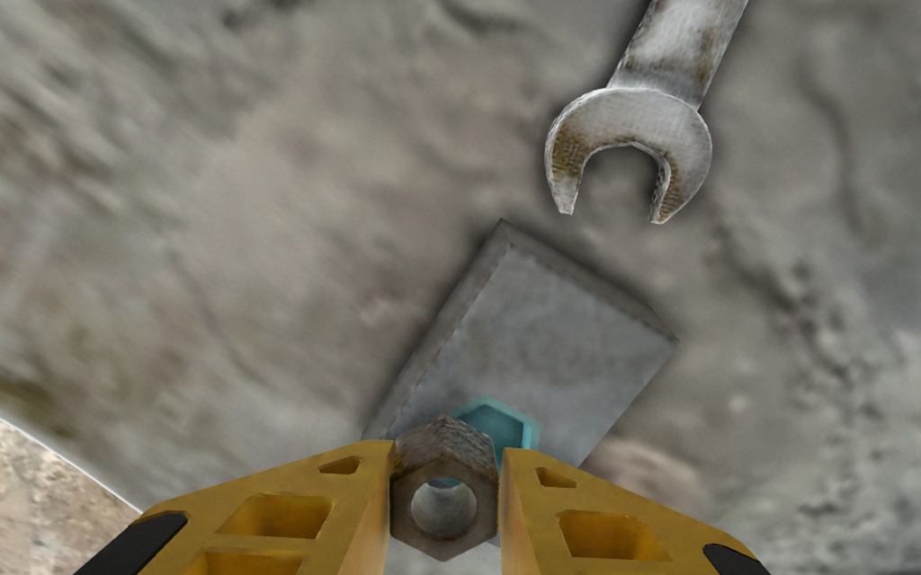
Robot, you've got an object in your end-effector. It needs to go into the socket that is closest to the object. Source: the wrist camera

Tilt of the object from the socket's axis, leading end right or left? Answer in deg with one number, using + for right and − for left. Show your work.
Leading end at (443, 463)
10 mm back along its center line: (444, 494)
If it were straight, that would be at (444, 503)
The difference has a component of 0.8 px right
At about 6.13 px/mm, that's 0.8 / 6.13 = 0.1 mm
Its back end leans asin(0.1 / 10) = 1° that way, so its leading end points left
Final answer: -1
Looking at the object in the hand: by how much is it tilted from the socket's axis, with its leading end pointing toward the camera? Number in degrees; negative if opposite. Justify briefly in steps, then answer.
Leading end at (443, 463)
10 mm back along its center line: (444, 494)
If it were straight, that would be at (444, 503)
The difference has a component of 8.5 px toward the camera
At about 4.85 px/mm, that's 8.5 / 4.85 = 1.8 mm
Its back end leans asin(1.8 / 10) = 10° that way, so its leading end points away from the camera
Final answer: -10
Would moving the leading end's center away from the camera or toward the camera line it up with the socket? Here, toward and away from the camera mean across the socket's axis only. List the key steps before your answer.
Leading end at (443, 463), socket at (482, 449)
Gap along the axis ≈ 7.0 mm
Pushed straight in, it lands at (443, 439)
Its miss has a component of 11.7 px toward the camera
Scale that way ≈ 4.3 px/mm
Offset = 11.7 / 4.3 = 2.7 mm
Final answer: away
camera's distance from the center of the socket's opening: 11.4 cm
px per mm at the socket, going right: 5.2
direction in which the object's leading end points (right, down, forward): [-0.03, -0.20, 0.98]
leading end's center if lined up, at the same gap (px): (484, 473)
